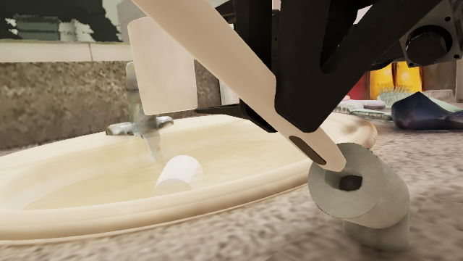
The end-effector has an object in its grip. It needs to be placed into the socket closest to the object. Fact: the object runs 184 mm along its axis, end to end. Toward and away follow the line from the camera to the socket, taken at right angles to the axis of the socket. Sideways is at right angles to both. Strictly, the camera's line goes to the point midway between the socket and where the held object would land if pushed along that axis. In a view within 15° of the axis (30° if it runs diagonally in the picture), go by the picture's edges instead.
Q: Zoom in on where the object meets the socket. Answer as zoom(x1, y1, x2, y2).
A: zoom(270, 100, 400, 230)
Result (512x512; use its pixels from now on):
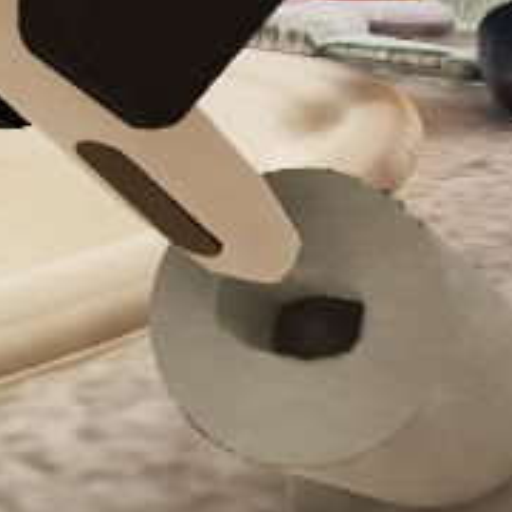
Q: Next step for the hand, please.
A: Swing the object's rear end 9.3 degrees down in the image and 12.5 degrees closer to the camera, pivoting on its leading end. Move the object 2.5 mm down in the image. Then guide it straight in.
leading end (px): [265, 266]
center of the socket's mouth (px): [286, 310]
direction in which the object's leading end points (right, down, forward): [0.68, 0.54, 0.50]
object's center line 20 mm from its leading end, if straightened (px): [160, 202]
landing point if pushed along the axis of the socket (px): [295, 284]
